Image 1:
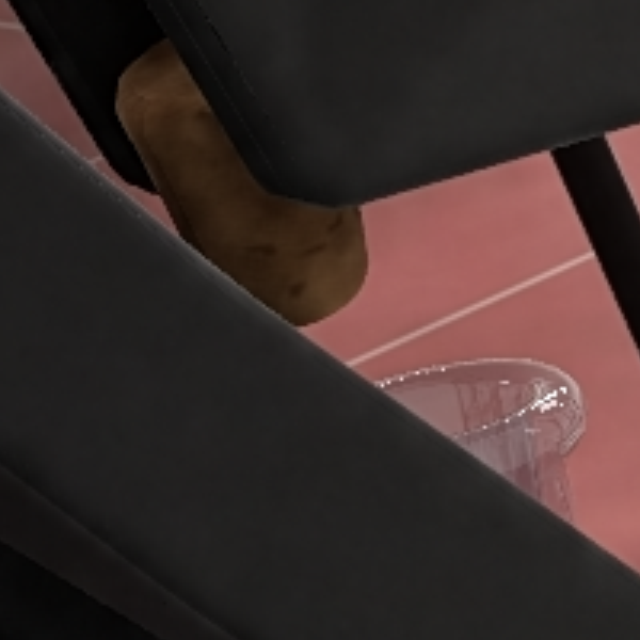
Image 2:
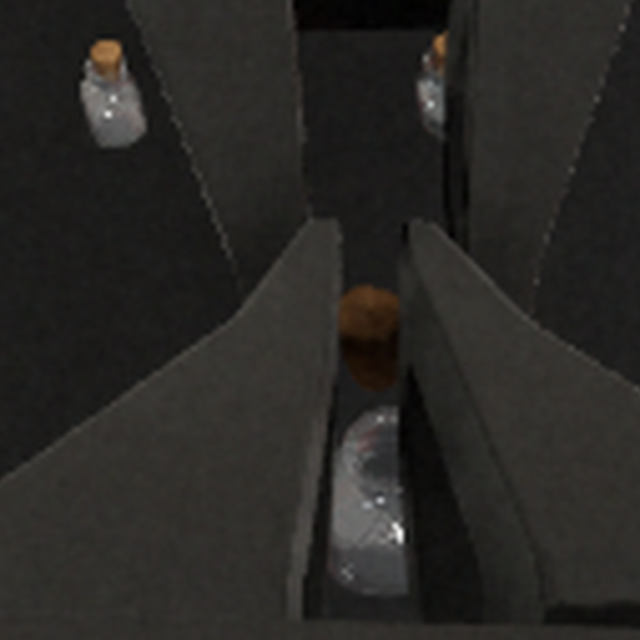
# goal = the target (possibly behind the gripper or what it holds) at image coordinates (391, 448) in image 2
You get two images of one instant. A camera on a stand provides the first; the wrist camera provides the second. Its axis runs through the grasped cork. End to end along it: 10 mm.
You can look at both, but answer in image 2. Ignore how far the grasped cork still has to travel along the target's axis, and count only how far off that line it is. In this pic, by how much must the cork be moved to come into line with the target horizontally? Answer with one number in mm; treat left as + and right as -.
-1 mm
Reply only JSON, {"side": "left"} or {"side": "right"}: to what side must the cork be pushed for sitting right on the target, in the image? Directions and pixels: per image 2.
{"side": "right"}
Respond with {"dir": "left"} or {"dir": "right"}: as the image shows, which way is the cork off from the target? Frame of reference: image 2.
{"dir": "left"}
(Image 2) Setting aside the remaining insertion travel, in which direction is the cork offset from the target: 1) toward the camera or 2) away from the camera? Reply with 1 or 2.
2
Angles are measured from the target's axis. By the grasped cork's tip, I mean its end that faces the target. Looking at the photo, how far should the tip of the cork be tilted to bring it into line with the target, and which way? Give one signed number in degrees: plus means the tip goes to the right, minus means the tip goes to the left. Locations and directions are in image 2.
-8°
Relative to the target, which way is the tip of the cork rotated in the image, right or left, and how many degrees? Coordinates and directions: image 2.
Right, 8 degrees
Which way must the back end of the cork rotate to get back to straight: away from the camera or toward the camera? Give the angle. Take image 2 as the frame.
Toward the camera, 6°
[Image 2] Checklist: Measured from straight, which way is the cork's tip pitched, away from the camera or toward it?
The tip is pitched 6° toward the camera.
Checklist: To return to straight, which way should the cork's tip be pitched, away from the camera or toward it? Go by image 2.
The tip should be pitched 6° away from the camera.
